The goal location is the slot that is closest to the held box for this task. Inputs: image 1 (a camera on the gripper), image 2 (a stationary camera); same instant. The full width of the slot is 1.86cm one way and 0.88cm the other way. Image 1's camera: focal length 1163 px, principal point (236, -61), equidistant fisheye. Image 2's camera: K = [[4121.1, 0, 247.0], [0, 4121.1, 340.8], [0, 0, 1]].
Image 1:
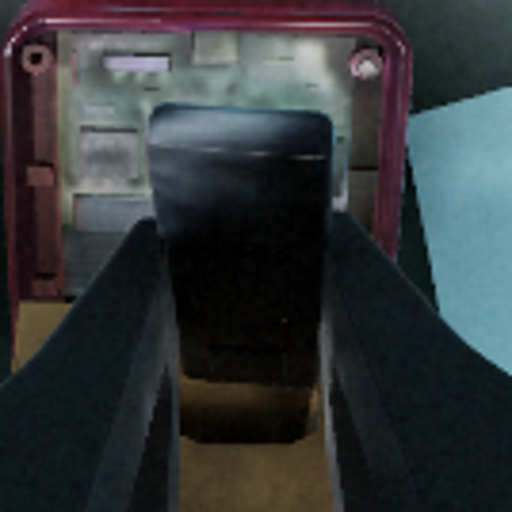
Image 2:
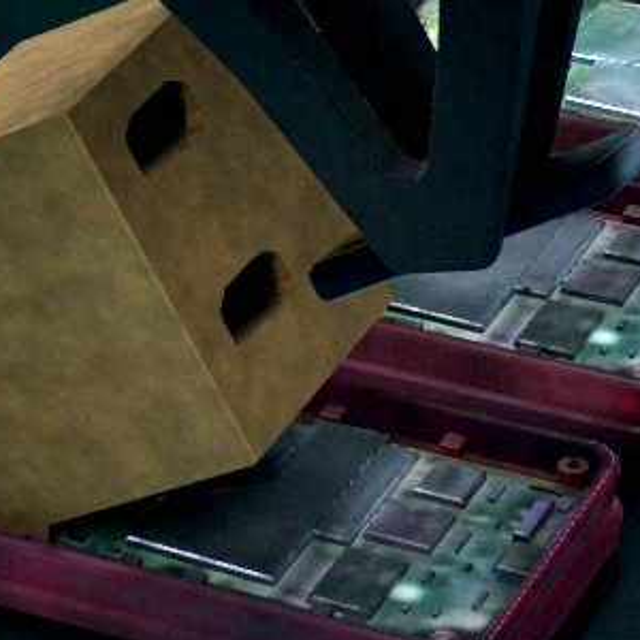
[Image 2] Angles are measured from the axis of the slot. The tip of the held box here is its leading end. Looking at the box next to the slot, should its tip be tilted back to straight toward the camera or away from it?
Its tip should be tilted back away from the camera.
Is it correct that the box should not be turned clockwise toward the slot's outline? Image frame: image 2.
Yes
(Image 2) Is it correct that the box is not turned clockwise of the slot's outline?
No
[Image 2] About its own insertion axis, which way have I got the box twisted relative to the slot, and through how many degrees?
Clockwise, through 7 degrees.
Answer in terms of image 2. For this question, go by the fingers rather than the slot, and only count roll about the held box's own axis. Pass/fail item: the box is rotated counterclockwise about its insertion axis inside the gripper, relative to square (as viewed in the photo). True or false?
False
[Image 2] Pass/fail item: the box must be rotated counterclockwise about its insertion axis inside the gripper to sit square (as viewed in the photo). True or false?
True
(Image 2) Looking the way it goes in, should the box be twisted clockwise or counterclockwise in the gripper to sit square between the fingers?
It should be twisted counterclockwise in the gripper.
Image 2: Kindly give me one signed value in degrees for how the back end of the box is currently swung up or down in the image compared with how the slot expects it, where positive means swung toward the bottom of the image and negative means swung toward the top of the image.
-2°
